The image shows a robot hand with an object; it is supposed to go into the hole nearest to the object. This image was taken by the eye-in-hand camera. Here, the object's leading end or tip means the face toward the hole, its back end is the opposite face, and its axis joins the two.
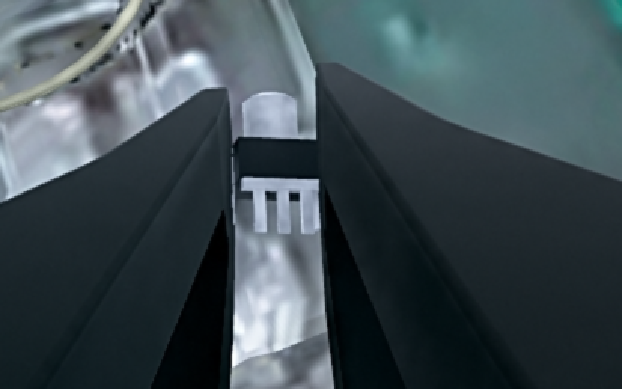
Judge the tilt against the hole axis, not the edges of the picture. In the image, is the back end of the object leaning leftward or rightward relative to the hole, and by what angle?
Rightward, 5°

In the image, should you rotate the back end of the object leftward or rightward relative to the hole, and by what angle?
Leftward, 5°

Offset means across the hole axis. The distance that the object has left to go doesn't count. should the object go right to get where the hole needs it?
yes

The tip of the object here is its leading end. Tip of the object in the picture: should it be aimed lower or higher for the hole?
higher

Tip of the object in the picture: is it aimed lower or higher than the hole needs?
lower

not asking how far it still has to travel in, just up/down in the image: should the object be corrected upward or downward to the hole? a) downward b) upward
a
